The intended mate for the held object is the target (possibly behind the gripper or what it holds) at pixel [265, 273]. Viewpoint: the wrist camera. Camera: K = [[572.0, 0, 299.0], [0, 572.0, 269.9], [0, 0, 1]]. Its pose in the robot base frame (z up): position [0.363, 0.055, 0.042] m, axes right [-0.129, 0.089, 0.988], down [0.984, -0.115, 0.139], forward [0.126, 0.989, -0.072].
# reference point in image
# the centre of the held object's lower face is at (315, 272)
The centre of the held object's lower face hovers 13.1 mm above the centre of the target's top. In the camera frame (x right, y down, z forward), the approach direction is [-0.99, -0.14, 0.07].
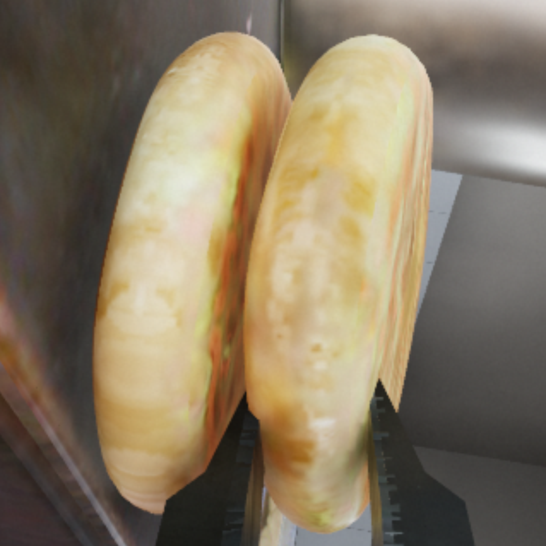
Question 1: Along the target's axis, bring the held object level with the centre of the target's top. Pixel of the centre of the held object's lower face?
(266, 265)
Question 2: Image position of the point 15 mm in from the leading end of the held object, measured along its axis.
(371, 279)
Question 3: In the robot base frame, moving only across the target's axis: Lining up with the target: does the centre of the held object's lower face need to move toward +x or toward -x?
+x
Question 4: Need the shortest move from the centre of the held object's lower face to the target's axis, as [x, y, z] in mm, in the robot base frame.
[1.7, -1.5, 0.0]
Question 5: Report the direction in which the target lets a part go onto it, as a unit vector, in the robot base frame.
[0.00, 0.00, -1.00]
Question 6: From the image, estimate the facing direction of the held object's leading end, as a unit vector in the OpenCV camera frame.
[-0.96, -0.12, 0.27]
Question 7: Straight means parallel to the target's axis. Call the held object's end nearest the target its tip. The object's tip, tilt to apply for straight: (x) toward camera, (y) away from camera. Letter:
x
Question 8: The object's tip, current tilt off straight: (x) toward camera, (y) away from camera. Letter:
y
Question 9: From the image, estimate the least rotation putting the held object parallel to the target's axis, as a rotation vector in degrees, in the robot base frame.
[-11, 2, 0]
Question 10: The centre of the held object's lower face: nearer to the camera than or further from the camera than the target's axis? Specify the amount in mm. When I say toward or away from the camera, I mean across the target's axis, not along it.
Unclear from this view: probably between 6 mm nearer and 9 mm further. I'd look again from closer, or from another side.
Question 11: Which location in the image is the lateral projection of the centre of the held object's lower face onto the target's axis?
(314, 280)
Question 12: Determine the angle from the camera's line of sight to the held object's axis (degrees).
76°
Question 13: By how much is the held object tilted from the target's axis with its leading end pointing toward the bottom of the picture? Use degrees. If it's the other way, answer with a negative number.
1
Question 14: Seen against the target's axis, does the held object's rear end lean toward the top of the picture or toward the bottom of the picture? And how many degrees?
Up, 1°
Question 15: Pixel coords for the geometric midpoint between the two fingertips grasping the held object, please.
(316, 374)
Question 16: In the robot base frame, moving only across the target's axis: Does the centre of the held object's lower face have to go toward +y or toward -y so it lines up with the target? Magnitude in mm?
Can't tell exactly from this view: somewhere between 6 mm -y and 4 mm +y. A closer look or another angle would help.
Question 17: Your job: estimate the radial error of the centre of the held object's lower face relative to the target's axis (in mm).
2 mm
